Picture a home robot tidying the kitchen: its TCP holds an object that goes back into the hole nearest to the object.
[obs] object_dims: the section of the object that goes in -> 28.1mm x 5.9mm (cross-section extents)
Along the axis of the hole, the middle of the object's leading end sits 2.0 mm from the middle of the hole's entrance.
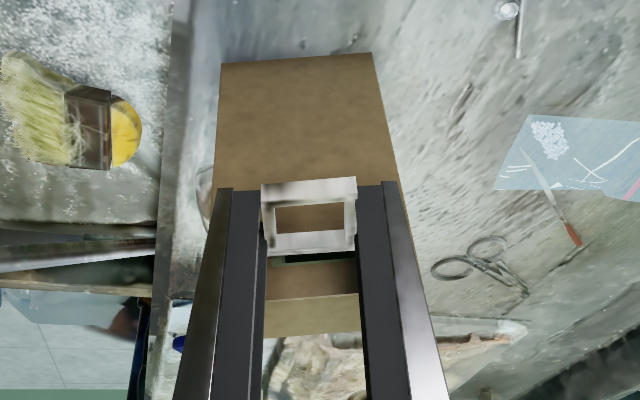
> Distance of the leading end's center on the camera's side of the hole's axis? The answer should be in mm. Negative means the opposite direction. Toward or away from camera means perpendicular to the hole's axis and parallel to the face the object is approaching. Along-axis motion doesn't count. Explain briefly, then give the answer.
Leading end at (310, 245), hole at (332, 246)
Gap along the axis ≈ 2.0 mm
Pushed straight in, it lands at (311, 248)
Its miss has a component of 1.4 px nearer to the camera
Scale that way ≈ 2.65 px/mm
Offset = 1.4 / 2.65 = 0.5 mm
Final answer: 0.5
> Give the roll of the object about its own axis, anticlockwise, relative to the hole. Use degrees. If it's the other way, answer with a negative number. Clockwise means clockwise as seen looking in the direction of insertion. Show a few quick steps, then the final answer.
Across its leading end, its midline runs from (266, 248) to (355, 242)
Matched to the hole, that would run from (266, 249) to (355, 241)
So it's rolled about 1° clockwise
Final answer: -1
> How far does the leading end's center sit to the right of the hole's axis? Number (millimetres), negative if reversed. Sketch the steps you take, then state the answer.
Leading end at (310, 245), hole at (332, 246)
Gap along the axis ≈ 2.0 mm
Pushed straight in, it lands at (311, 248)
Its miss has a component of 21.0 px to the left
Scale that way ≈ 3.15 px/mm
Offset = 21.0 / 3.15 = 6.7 mm
Final answer: -6.7
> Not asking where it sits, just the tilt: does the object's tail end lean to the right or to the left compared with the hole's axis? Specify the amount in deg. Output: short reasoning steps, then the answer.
Leading end at (310, 245)
20 mm back along its center line: (306, 206)
If it were straight, that would be at (307, 207)
The difference has a component of 1.2 px to the left
At about 3.52 px/mm, that's 1.2 / 3.52 = 0.3 mm
Its tail end leans asin(0.3 / 20) = 1° that way, so its leading end points to the right
Final answer: 1° left
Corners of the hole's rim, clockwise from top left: (281, 237), (380, 229), (384, 255), (282, 263)
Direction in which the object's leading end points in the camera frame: [0.05, 0.62, 0.78]
